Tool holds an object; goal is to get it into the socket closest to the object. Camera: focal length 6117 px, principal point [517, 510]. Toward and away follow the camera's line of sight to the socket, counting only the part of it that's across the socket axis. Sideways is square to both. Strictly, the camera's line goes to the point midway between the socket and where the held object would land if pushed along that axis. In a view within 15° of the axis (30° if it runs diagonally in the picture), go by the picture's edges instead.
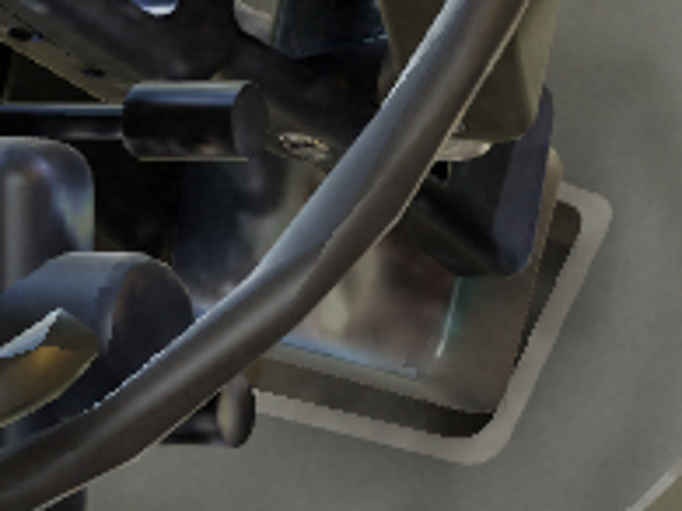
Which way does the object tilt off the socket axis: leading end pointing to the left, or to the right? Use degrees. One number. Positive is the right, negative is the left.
12
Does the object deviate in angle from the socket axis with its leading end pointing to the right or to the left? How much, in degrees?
Right, 12°
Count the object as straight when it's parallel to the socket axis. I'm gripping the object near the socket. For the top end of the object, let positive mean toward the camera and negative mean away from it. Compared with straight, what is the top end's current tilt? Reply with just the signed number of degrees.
15
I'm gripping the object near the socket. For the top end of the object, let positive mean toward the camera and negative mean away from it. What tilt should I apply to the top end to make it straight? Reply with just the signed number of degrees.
-15
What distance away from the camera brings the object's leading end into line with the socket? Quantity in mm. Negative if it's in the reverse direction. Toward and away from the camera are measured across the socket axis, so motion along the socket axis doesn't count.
1.9
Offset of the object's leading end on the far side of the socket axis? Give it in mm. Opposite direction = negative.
-1.9
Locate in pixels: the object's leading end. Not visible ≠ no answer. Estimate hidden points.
[380, 226]
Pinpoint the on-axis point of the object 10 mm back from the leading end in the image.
[338, 198]
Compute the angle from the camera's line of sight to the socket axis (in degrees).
44°
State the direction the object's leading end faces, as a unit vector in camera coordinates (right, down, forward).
[0.42, 0.25, 0.87]
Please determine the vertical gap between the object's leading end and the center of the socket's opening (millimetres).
8.0 mm
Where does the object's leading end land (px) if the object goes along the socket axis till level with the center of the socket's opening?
[409, 270]
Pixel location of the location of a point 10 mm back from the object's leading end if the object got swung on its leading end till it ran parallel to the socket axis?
[343, 169]
